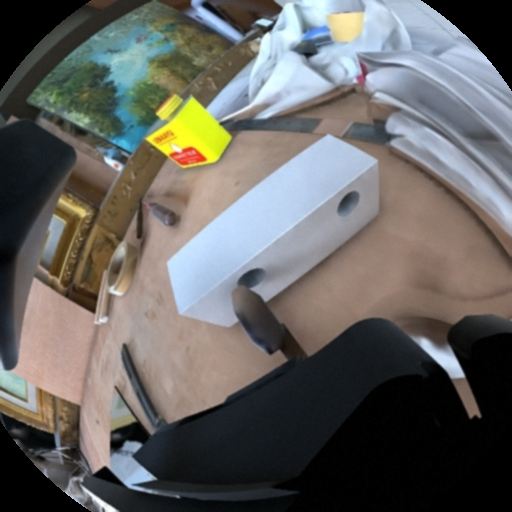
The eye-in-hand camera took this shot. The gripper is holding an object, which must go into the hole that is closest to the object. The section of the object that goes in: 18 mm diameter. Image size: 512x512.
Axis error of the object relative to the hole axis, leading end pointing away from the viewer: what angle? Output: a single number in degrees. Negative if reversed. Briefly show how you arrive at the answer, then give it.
If it were straight, the object would be seen about 59° from end-on
It's seen about 70° from end-on
Its tail end leans 70 - 59 = 11° away from the viewer, so its leading end points toward the viewer
=> -11
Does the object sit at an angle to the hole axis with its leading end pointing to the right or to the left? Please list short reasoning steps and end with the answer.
Leading end at (237, 290)
30 mm back along its center line: (267, 332)
If it were straight, that would be at (259, 334)
The difference has a component of 7.1 px to the right
At about 1.91 px/mm, that's 7.1 / 1.91 = 3.7 mm
Its tail end leans asin(3.7 / 30) = 7° that way, so its leading end points to the left
=> left
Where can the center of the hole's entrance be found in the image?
(251, 279)
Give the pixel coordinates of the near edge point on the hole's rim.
(248, 270)
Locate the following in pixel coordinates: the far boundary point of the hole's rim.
(255, 286)
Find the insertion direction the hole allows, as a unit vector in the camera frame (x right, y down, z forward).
[-0.42, -0.68, 0.60]
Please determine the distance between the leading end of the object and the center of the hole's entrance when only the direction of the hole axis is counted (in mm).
3.4
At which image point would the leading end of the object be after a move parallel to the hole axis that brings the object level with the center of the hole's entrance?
(235, 285)
